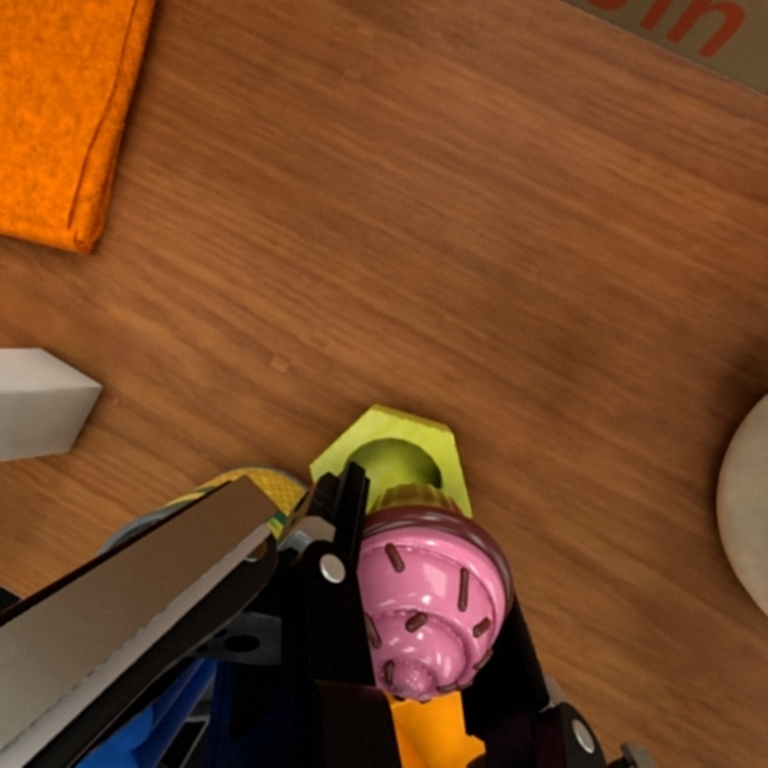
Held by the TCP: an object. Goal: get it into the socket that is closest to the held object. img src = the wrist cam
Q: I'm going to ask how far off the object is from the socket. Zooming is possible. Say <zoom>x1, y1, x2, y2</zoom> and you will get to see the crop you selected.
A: <zoom>200, 320, 590, 710</zoom>
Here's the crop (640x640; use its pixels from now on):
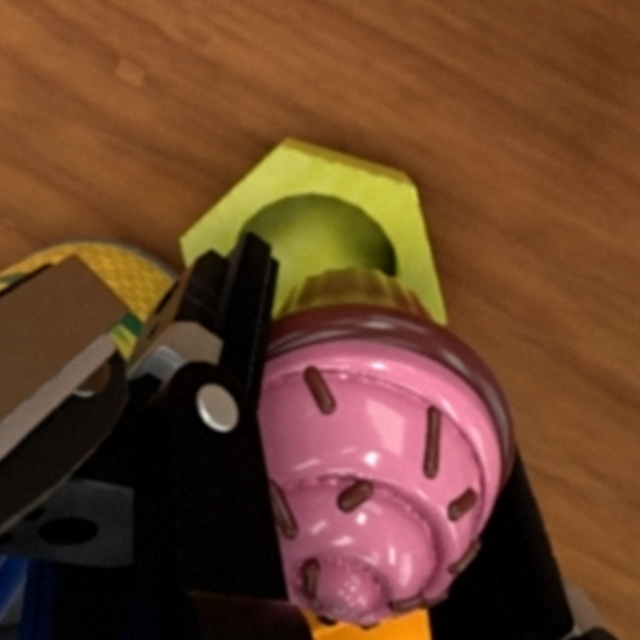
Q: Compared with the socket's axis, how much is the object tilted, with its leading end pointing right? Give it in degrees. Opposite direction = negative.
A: -1
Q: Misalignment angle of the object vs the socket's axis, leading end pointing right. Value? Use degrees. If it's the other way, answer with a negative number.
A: -1
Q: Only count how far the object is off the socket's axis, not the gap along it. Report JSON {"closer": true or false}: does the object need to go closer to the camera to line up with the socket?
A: {"closer": true}
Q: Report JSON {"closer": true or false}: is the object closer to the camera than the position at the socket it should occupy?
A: {"closer": false}
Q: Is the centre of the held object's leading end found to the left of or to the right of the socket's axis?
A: right
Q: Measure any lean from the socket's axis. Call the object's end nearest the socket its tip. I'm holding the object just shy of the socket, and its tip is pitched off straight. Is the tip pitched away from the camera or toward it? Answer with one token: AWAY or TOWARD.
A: TOWARD
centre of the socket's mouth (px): [311, 282]
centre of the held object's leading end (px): [351, 333]
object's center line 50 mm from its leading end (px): [356, 594]
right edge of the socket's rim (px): [402, 288]
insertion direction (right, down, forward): [0.06, -0.02, 1.00]
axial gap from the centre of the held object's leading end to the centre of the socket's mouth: 12.6 mm
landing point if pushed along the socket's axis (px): [350, 311]
